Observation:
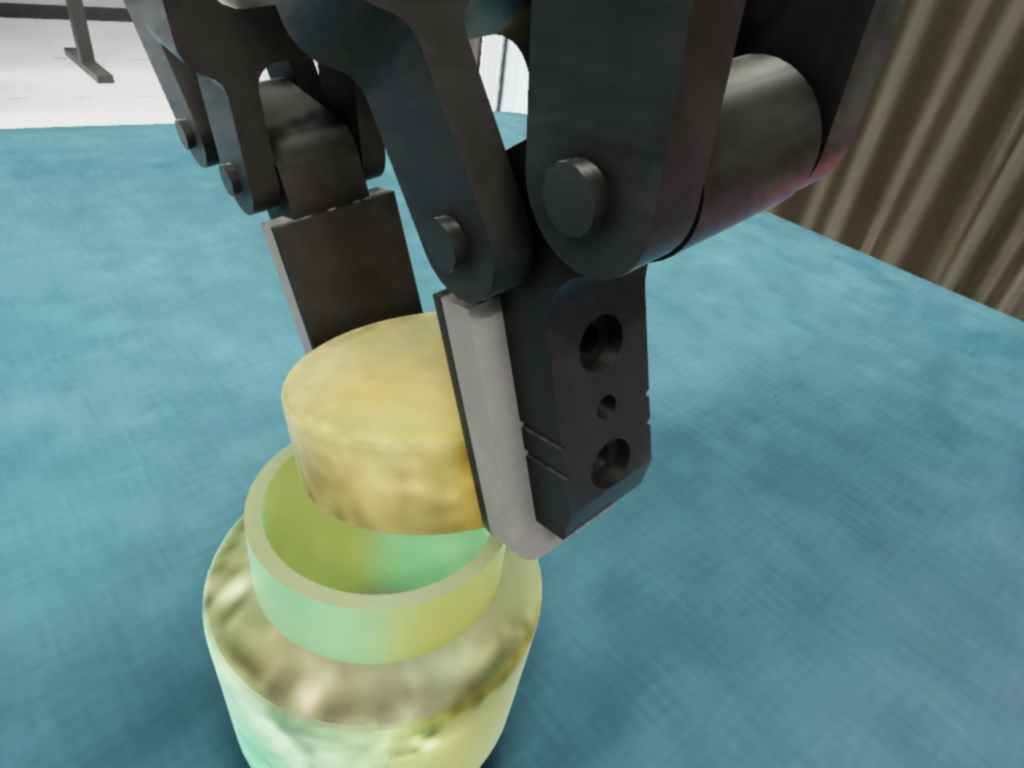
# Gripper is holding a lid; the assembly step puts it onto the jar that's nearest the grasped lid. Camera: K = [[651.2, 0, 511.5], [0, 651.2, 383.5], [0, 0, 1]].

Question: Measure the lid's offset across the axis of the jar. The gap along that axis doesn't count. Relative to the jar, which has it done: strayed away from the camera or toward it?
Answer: away

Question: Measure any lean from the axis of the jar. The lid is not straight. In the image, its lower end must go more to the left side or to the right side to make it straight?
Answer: left

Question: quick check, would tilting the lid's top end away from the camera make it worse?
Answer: yes

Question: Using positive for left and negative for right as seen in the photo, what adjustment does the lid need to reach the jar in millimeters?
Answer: +9.7 mm

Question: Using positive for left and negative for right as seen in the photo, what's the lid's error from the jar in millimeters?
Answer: -9.7 mm
